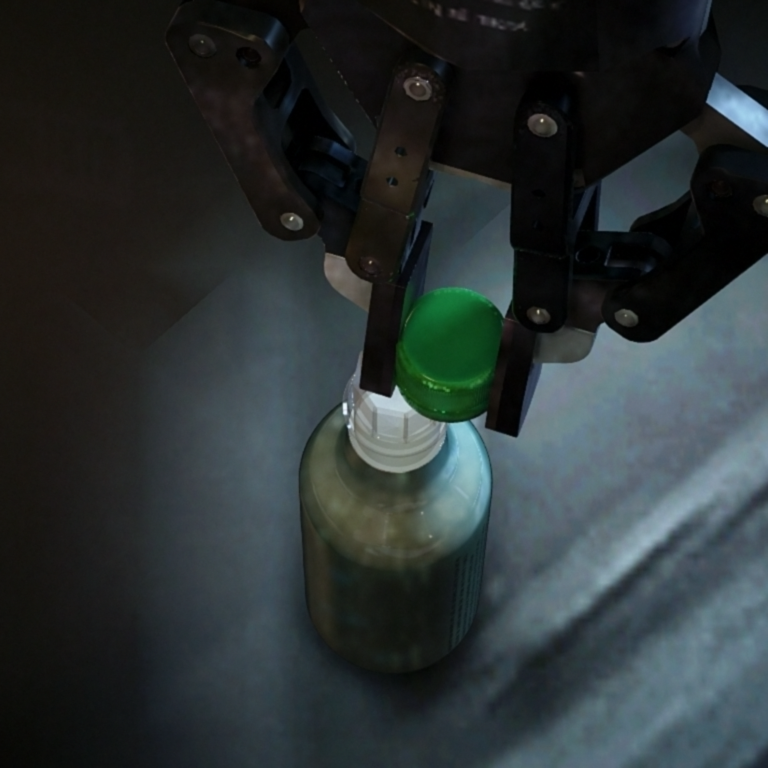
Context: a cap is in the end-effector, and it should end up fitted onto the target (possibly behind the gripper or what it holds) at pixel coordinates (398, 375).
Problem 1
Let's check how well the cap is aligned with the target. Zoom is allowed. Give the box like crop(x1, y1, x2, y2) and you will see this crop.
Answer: crop(300, 260, 620, 580)
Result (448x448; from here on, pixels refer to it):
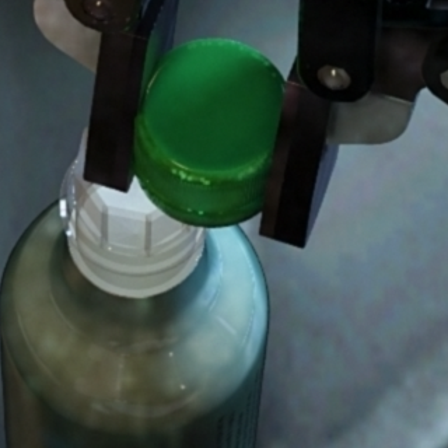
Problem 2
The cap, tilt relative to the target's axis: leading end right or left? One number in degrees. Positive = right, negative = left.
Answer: 0.3
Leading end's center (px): (211, 155)
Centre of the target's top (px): (137, 162)
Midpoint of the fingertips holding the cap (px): (210, 172)
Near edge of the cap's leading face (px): (207, 229)
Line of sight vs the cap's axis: 22.2 degrees
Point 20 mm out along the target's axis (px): (139, 114)
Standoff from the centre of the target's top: 7 mm
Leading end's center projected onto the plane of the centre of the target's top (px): (210, 171)
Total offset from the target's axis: 12 mm
